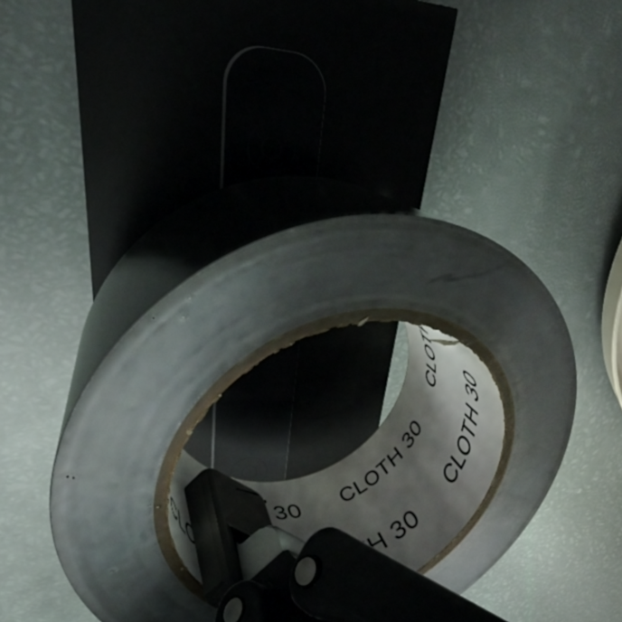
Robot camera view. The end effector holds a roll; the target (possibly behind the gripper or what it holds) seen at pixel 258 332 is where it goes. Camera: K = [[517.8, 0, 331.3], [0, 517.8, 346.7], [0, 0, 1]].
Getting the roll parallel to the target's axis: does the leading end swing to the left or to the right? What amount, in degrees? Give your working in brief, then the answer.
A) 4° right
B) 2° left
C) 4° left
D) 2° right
Leading end at (292, 377)
50 mm back along its center line: (353, 485)
If it were straight, that would be at (337, 489)
The difference has a component of 15.6 px to the right
At about 4.63 px/mm, that's 15.6 / 4.63 = 3.4 mm
Its back end leans asin(3.4 / 50) = 4° that way, so its leading end points to the left
=> A

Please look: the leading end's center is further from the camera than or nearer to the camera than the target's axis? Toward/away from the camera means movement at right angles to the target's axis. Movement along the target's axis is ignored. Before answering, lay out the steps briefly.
Leading end at (292, 377), target at (258, 332)
Gap along the axis ≈ 24.9 mm
Pushed straight on, it lands at (278, 342)
Its miss has a component of 15.9 px further from the camera
Scale that way ≈ 2.67 px/mm
Offset = 15.9 / 2.67 = 6.0 mm
=> further
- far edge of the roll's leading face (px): (339, 508)
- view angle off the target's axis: 25°
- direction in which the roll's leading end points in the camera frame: [-0.33, -0.42, 0.85]
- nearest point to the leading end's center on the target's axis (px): (270, 367)
